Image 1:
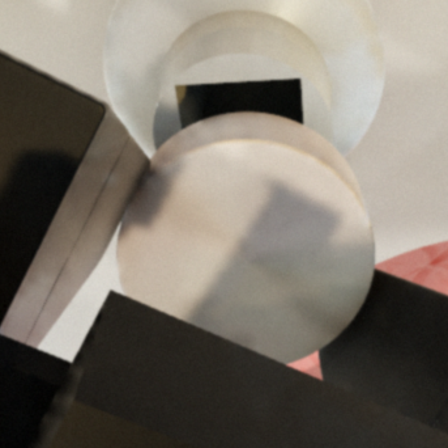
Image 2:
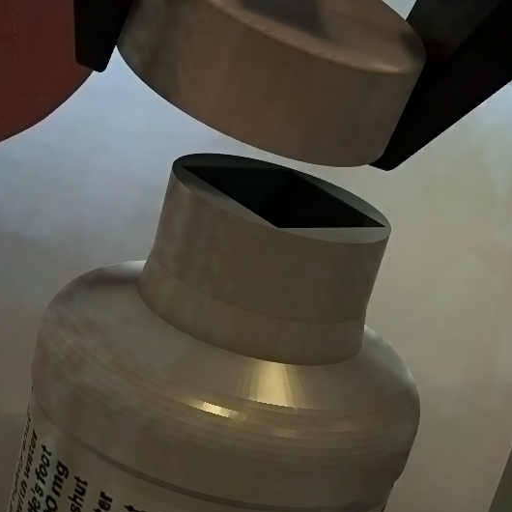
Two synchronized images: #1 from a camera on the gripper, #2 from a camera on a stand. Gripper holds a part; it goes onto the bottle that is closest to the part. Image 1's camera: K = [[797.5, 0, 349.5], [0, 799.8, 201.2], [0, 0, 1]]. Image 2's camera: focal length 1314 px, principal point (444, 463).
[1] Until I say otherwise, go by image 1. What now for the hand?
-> Swing the part's rear end 11 degrees away from the camera, pivoting on its leading end. Shift the part 10.4 mm towards the camera. Then push it straight on.
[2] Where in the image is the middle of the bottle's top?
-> (244, 137)
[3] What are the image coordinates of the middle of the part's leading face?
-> (249, 224)
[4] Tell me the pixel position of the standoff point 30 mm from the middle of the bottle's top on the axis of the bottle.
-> (239, 238)
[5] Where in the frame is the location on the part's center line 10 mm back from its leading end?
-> (248, 250)
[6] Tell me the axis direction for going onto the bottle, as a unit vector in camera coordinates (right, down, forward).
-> [-0.09, -0.55, 0.83]
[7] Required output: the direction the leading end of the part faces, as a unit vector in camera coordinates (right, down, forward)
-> [-0.10, -0.38, 0.92]
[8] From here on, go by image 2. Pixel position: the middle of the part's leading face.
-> (255, 87)
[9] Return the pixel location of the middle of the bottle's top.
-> (284, 196)
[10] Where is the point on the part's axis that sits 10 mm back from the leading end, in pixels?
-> (281, 21)
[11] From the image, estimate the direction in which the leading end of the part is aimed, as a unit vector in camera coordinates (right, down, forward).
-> [-0.43, 0.74, 0.52]
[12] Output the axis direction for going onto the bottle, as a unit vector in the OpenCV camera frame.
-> [-0.31, 0.85, 0.42]
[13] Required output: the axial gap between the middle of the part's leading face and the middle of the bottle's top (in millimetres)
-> 11.6 mm
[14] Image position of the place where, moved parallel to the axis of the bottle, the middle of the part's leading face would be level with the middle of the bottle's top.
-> (234, 166)
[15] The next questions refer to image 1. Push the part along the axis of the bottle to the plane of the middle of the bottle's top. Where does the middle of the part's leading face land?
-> (250, 188)
